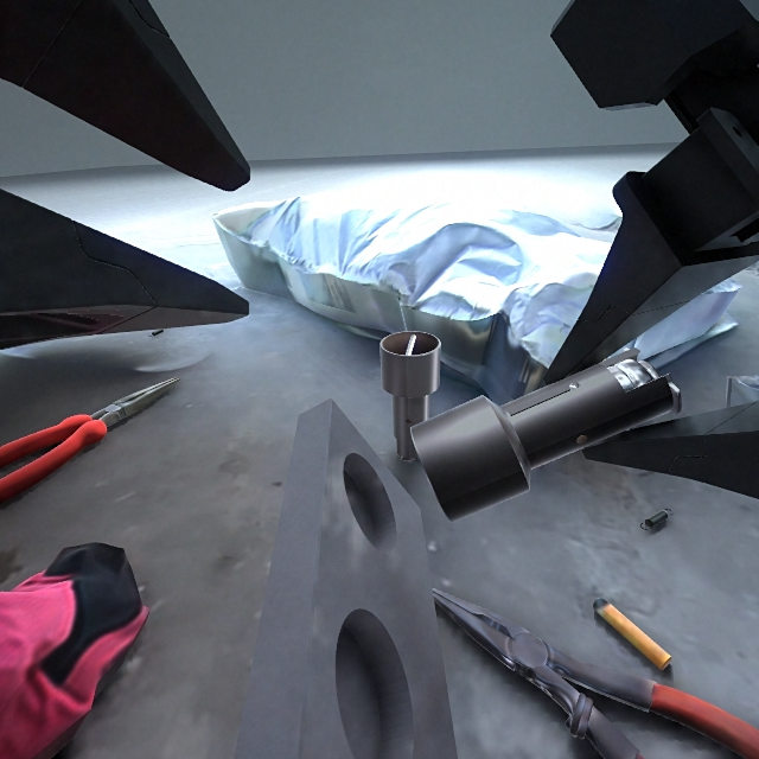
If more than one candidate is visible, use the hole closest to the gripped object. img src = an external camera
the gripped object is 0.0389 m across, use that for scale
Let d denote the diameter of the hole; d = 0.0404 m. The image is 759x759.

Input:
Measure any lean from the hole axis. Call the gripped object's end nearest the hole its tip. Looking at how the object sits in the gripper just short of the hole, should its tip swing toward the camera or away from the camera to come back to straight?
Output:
Its tip should swing 8° away from the camera.

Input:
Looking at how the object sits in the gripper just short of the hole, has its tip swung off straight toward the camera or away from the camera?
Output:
Its tip has swung 8° toward the camera.

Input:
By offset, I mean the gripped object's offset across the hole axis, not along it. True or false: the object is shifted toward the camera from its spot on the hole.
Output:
False

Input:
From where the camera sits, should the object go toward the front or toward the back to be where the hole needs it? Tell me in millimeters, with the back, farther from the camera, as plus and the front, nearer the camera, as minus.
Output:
-4.1 mm

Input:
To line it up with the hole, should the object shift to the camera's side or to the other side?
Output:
the camera's side
